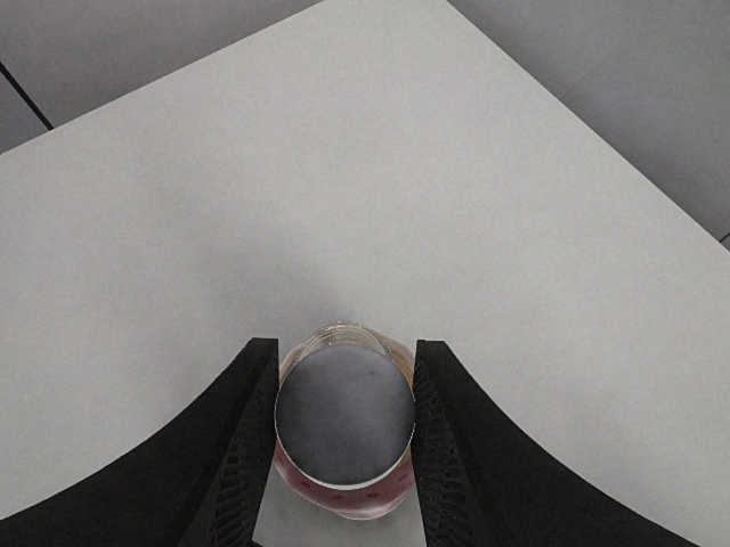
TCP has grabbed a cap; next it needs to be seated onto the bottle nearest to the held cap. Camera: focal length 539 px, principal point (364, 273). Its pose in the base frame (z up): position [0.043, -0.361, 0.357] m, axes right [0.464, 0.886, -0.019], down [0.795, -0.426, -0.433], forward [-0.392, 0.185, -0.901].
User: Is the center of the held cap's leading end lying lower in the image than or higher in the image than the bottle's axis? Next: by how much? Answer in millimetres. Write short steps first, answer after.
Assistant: Bottom at (346, 420), bottle at (342, 364)
Gap along the axis ≈ 9.4 mm
Pushed straight on, it lands at (348, 427)
Its miss has a component of 62.8 px toward the bottom of the picture
Scale that way ≈ 3.92 px/mm
Offset = 62.8 / 3.92 = 16.0 mm
=> lower, 16.0 mm
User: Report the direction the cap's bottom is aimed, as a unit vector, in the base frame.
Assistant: [-0.01, -0.02, -1.00]
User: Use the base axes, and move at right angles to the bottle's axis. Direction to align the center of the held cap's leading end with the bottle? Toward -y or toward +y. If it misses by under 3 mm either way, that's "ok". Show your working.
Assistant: Move to the right ≈ -1.7 mm, along [0.46, 0.89, 0.00]
Move toward the bottom of the picture ≈ -16.0 mm, along [0.89, -0.46, 0.00]
y: -1.7 × 0.89 + -16.0 × -0.46 = 5.8 mm
=> +y
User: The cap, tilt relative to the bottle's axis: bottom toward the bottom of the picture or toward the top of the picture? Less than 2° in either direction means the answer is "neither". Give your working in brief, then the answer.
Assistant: Bottom at (346, 420)
10 mm back along its center line: (345, 411)
If it were straight, that would be at (344, 411)
The difference has a component of 0.2 px toward the top of the picture
At about 4.68 px/mm, that's 0.2 / 4.68 = 0.0 mm
Its top leans asin(0.0 / 10) = 0° that way
=> neither
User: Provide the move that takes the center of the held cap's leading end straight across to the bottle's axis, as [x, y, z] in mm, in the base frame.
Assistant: [-15.0, 5.9, 0.0]
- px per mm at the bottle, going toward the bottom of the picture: 3.7
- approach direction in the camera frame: [0.02, 0.43, 0.90]
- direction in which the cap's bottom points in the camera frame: [-0.01, 0.44, 0.90]
